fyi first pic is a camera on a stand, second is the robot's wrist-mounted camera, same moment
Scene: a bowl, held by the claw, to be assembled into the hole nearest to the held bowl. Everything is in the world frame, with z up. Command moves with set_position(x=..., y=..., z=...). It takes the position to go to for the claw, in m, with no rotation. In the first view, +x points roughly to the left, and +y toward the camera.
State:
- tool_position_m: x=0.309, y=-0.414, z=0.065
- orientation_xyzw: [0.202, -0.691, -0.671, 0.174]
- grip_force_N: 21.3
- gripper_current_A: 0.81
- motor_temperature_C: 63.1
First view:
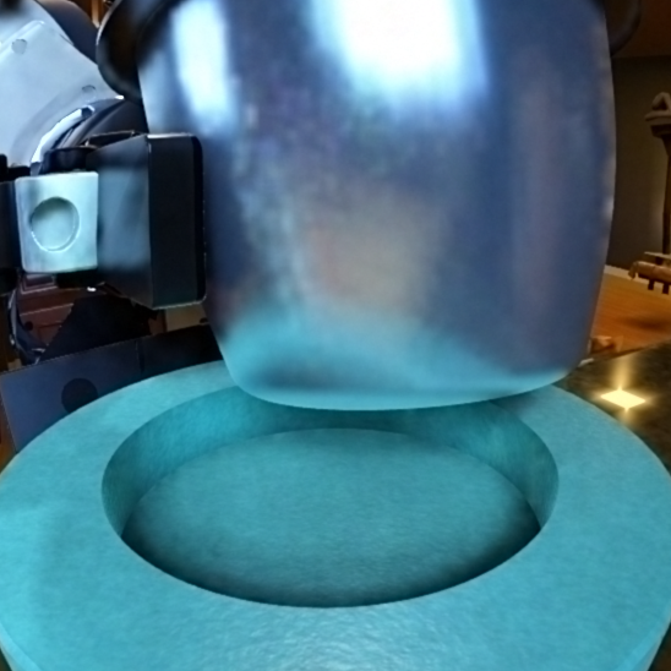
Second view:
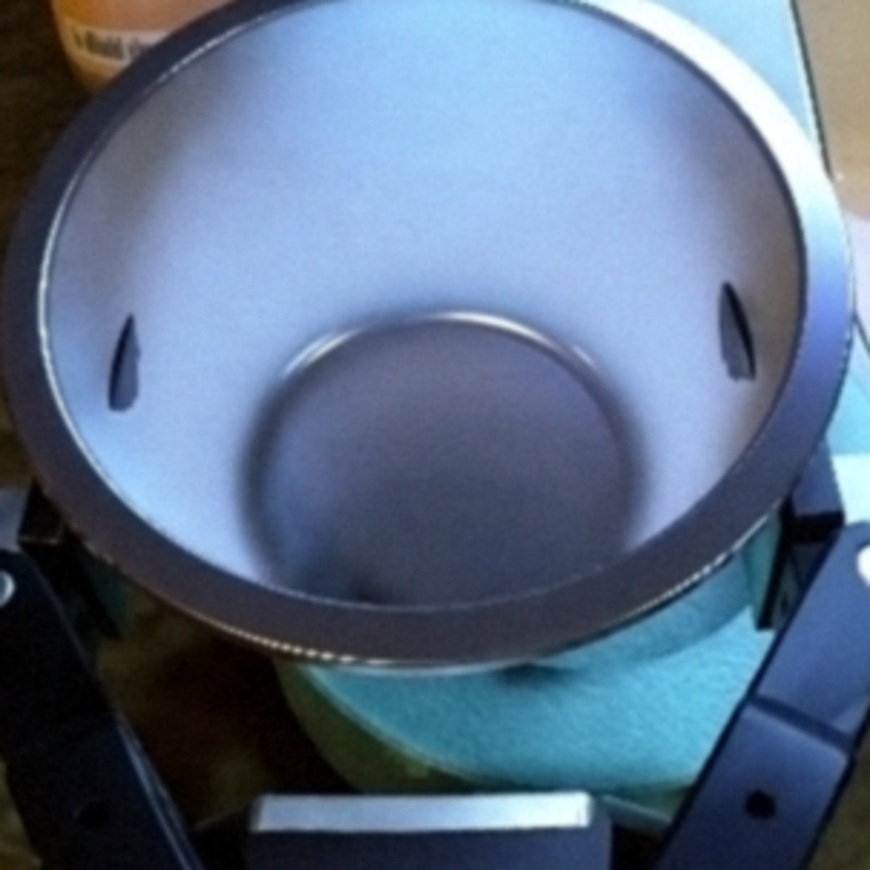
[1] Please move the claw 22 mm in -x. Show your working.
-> Now at x=0.309, y=-0.414, z=0.065
Move by x=-0.022, y=0.000, z=0.000
x: 0.309 - 0.022 = 0.287
y: -0.414 + 0.000 = -0.414
z: 0.065 + 0.000 = 0.065
=> set_position(x=0.287, y=-0.414, z=0.065)
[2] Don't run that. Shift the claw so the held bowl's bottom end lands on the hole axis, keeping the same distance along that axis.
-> set_position(x=0.324, y=-0.398, z=0.065)
